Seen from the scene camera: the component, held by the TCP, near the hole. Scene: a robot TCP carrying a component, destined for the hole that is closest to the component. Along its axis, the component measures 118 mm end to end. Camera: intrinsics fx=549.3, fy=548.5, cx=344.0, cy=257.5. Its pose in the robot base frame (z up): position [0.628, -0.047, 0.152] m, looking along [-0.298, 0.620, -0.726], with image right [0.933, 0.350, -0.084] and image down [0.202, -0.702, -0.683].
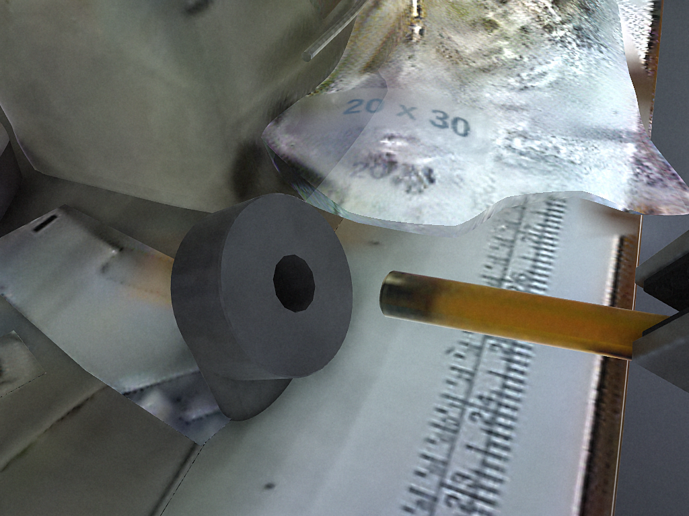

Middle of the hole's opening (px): (294, 283)
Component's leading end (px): (385, 292)
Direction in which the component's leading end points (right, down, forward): [-0.92, -0.14, 0.36]
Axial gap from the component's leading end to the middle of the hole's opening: 23.8 mm
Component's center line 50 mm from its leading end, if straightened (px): (596, 259)
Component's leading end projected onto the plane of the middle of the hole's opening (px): (314, 303)
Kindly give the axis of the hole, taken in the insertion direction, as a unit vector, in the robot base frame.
[-0.86, 0.00, -0.50]
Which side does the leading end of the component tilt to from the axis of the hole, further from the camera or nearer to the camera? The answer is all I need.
Nearer
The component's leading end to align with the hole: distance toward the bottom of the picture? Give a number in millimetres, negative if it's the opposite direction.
-6.5
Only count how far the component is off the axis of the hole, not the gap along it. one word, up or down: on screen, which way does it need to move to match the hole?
up
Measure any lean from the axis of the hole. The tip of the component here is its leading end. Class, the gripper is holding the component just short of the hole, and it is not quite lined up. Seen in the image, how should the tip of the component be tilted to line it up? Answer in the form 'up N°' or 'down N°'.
down 19°
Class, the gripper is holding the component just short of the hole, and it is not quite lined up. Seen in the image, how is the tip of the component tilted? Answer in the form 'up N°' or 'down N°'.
up 19°
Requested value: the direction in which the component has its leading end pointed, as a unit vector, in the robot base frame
[-1.00, 0.00, -0.09]
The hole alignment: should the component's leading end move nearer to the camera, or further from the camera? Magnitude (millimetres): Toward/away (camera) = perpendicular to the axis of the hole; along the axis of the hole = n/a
Nearer, 6.4 mm
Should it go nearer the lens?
Yes
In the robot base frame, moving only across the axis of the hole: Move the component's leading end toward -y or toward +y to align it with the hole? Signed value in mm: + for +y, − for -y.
-0.5
